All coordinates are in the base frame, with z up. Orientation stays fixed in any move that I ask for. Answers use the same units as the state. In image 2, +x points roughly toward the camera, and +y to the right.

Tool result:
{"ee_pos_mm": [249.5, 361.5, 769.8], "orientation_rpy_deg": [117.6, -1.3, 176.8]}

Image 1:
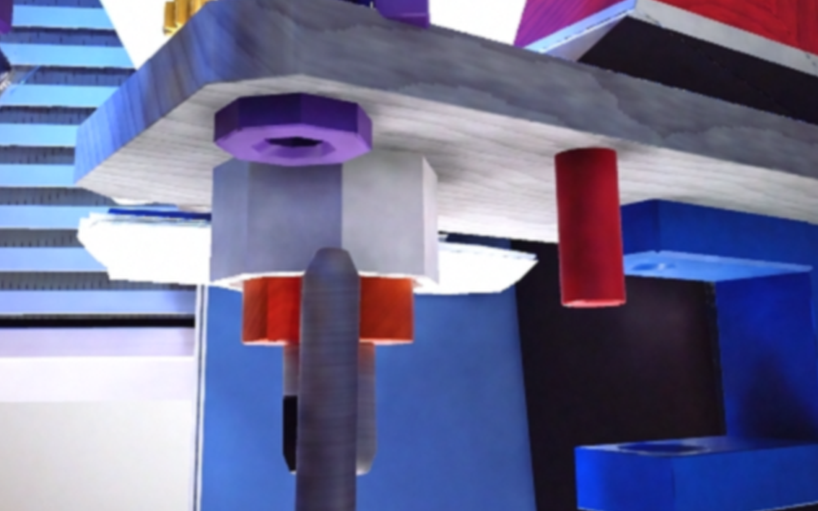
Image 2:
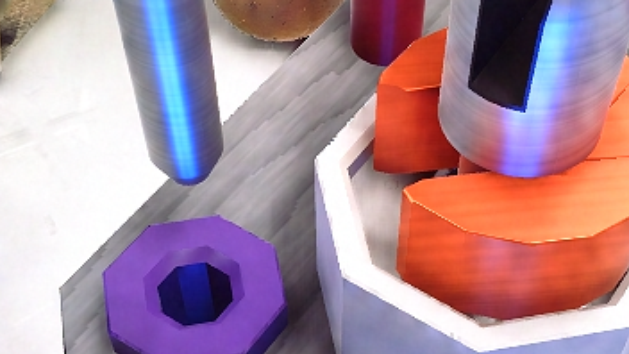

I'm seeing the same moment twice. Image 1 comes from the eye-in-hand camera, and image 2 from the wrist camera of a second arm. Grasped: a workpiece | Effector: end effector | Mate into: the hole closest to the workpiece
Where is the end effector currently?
[249.5, 361.5, 769.8]
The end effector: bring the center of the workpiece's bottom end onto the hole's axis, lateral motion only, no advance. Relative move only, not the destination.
[4.7, -1.0, 0.0]
